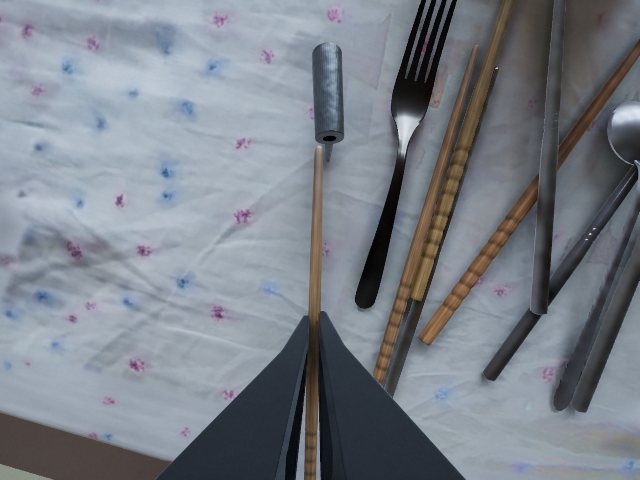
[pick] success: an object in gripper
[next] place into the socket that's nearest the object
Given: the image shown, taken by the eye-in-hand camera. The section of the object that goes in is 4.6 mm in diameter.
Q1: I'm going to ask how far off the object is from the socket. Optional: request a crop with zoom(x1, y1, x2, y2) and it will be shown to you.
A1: zoom(240, 90, 360, 210)
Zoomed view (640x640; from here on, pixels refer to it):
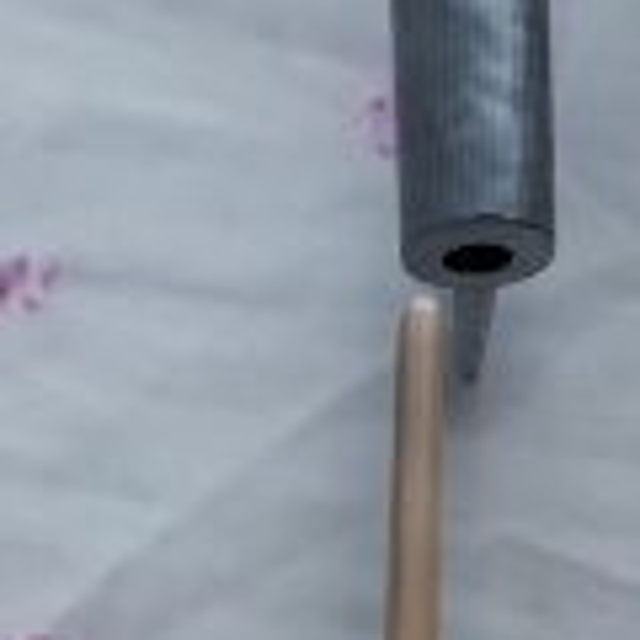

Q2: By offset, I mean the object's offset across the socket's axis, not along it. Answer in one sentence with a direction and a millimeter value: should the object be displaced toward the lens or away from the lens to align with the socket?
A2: It should be displaced 5.2 mm away from the lens.

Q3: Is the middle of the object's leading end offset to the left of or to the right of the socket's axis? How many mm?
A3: left, 5.0 mm

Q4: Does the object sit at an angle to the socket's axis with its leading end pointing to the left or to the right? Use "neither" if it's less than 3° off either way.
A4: right

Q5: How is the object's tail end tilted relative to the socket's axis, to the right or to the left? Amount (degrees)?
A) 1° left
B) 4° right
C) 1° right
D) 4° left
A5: D

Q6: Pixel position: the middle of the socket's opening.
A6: (478, 259)

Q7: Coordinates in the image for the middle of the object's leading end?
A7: (420, 301)

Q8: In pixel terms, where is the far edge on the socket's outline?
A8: (477, 274)

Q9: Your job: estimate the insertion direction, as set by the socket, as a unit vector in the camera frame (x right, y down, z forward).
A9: [-0.04, -1.00, -0.08]

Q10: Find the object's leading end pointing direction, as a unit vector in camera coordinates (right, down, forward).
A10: [0.03, -0.99, -0.16]

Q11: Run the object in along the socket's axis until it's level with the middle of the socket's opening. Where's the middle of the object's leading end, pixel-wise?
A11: (418, 236)
